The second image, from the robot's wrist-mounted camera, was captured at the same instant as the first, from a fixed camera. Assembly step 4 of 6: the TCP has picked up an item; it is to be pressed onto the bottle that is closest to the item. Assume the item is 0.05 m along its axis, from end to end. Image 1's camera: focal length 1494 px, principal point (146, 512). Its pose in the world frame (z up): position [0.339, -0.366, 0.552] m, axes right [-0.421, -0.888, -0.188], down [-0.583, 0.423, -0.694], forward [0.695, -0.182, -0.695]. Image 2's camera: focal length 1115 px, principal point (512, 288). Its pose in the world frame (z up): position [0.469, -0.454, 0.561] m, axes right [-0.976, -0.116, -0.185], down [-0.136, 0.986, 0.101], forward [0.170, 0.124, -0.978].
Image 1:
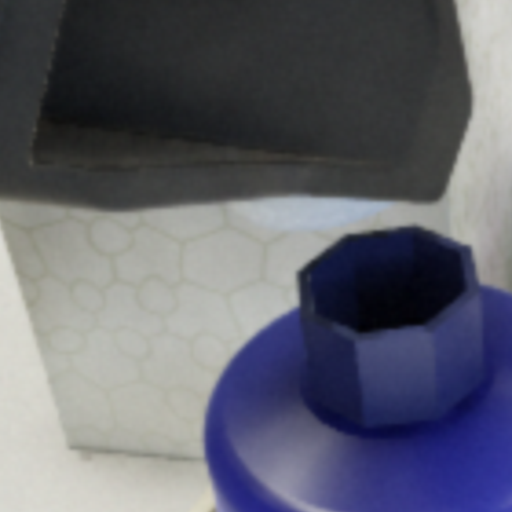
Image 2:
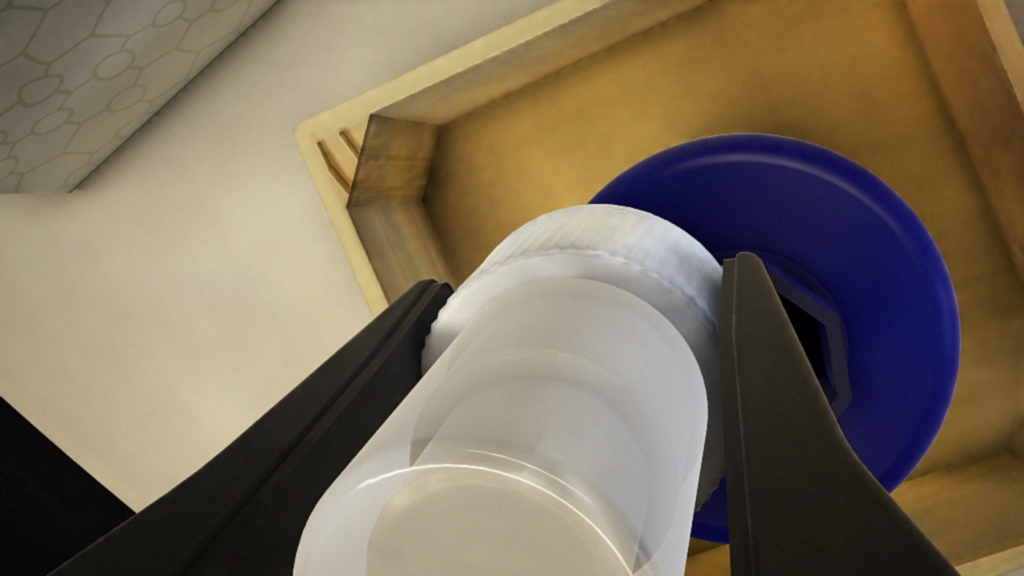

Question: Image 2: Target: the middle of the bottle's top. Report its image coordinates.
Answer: (743, 374)
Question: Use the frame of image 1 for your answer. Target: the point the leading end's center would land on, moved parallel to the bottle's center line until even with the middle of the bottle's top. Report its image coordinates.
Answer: (342, 218)
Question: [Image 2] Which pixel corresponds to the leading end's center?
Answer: (601, 344)
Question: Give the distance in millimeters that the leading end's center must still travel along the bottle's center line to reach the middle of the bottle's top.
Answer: 9.3 mm
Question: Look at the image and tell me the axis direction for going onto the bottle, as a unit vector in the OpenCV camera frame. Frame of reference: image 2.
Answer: [0.18, -0.10, 0.98]
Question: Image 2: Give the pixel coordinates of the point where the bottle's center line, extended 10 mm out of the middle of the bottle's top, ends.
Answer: (745, 393)
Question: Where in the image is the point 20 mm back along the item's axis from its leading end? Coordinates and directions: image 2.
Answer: (566, 421)
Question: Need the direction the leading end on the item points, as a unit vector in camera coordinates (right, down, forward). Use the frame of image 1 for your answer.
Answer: [0.34, 0.62, 0.70]
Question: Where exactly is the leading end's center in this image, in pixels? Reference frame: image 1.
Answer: (334, 153)
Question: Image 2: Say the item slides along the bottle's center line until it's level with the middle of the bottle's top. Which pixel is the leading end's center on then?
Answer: (610, 331)
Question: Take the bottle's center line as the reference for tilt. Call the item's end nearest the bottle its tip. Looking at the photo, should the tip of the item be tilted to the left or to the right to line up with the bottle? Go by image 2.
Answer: To the left.
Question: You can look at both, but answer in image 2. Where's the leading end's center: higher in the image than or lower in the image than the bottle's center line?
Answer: Higher
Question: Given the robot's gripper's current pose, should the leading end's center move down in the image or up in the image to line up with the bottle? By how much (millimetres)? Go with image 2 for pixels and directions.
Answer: 4.1 mm down
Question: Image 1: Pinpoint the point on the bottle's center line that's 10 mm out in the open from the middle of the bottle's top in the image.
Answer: (379, 209)
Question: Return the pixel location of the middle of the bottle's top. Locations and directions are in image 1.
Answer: (385, 280)
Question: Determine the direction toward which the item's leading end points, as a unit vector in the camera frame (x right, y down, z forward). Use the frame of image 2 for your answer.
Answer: [0.22, -0.26, 0.94]
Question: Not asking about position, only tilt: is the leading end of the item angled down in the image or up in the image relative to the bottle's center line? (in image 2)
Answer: Up
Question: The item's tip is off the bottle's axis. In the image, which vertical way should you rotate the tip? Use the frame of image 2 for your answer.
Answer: Down
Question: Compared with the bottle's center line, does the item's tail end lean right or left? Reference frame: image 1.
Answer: Left
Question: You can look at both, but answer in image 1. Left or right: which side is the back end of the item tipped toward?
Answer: Left
